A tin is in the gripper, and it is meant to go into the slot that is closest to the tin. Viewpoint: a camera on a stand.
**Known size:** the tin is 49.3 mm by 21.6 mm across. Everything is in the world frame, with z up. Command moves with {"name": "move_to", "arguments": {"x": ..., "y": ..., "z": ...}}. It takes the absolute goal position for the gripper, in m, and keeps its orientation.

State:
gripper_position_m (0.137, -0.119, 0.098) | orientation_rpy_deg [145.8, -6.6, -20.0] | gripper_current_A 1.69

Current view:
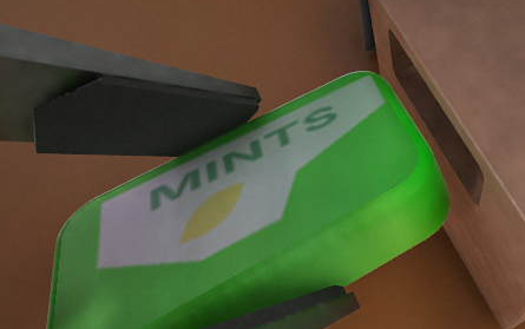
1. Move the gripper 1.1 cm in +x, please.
{"name": "move_to", "arguments": {"x": 0.148, "y": -0.119, "z": 0.098}}
